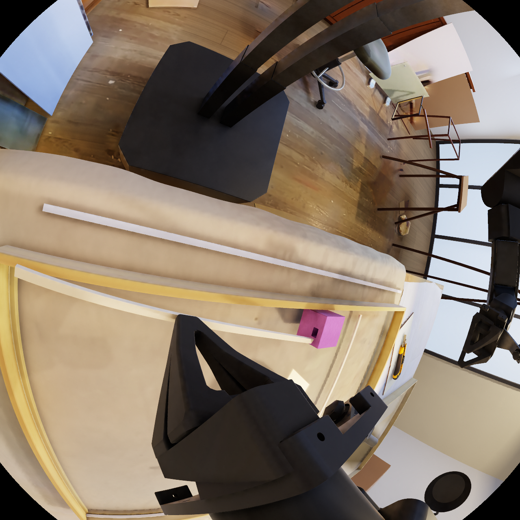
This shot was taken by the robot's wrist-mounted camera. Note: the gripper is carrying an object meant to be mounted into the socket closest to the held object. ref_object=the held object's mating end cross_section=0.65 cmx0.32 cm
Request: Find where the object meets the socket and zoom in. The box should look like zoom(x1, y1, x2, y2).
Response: zoom(250, 290, 350, 390)
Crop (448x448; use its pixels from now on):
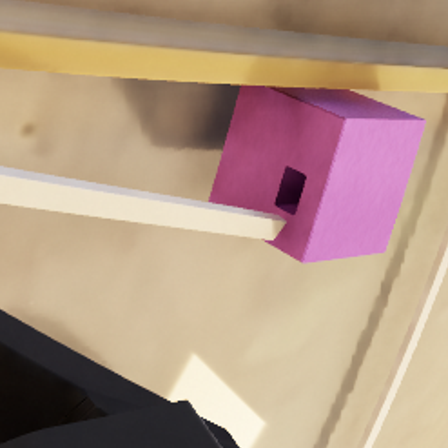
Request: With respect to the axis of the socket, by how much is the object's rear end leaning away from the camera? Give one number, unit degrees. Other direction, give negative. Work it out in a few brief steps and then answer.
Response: Leading end at (275,227)
50 mm back along its center line: (150,215)
If it were straight, that would be at (115,236)
The difference has a component of 31.2 px towards the camera
At about 3.12 px/mm, that's 31.2 / 3.12 = 10.0 mm
Its rear end leans asin(10.0 / 50) = 12° that way, so its leading end points away from the camera
Final answer: -12
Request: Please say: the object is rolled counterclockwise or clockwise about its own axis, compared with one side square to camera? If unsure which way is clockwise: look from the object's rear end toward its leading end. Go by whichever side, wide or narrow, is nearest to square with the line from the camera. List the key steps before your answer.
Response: Across its leading end, its midline runs from (268,237) to (282,217)
Square to the camera, that would run from (274,239) to (276,215)
So it's rolled about 33° clockwise
Final answer: clockwise
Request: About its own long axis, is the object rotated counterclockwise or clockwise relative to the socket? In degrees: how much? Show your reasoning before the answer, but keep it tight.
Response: Across its leading end, its midline runs from (268,237) to (282,217)
Matched to the socket, that would run from (270,238) to (280,216)
So it's rolled about 14° clockwise
Final answer: clockwise, 14 degrees
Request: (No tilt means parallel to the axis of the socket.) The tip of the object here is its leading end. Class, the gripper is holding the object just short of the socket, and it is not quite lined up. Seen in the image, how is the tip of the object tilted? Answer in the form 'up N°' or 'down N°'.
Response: down 5°
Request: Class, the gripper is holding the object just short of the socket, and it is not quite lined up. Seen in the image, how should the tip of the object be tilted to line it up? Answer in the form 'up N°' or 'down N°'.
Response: up 5°
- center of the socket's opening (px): (290,190)
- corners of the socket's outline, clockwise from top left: (285,165), (307,175), (294,216), (273,205)
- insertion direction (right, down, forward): [0.82, 0.19, 0.55]
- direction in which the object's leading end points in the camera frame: [0.68, 0.32, 0.66]
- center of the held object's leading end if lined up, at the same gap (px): (281,191)
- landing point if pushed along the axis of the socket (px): (284,226)
